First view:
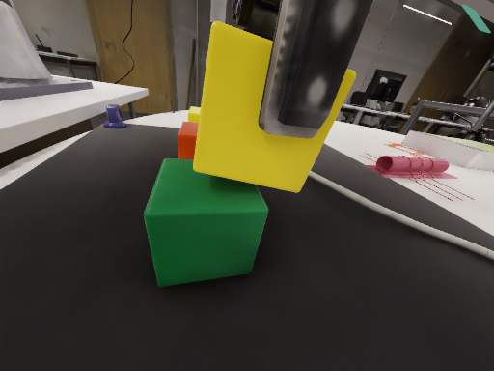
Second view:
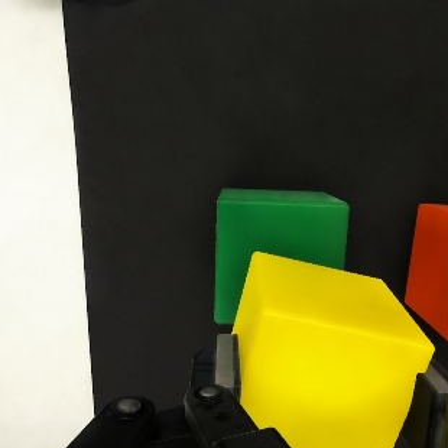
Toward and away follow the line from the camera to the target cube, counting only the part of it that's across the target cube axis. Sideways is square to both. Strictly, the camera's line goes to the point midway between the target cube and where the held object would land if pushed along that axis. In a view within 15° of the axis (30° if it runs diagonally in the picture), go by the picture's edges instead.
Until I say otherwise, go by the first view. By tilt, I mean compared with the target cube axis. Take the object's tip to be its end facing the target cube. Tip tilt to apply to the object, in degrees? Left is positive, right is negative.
-6.2°
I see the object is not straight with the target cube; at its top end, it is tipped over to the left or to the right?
It is tipped to the right.
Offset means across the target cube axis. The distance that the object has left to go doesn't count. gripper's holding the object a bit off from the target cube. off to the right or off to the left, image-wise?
to the right
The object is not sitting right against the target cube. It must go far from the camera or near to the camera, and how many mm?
Near to the camera, by 12.3 mm.
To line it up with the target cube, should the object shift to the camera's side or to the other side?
the camera's side
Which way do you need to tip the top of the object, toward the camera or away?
toward
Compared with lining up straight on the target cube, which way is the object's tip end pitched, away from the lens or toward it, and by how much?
Toward the lens, 2.1°
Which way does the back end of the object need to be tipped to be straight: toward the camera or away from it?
The back end needs to be tipped toward the camera.
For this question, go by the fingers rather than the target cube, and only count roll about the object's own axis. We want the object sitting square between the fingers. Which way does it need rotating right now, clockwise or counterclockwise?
It needs rotating counterclockwise, by 11.4°.
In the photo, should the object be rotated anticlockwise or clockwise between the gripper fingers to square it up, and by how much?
It should be rotated 11.4° anticlockwise between the fingers.
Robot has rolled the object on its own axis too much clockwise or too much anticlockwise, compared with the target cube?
clockwise
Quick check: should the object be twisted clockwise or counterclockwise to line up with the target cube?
counterclockwise
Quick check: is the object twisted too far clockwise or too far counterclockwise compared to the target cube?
clockwise
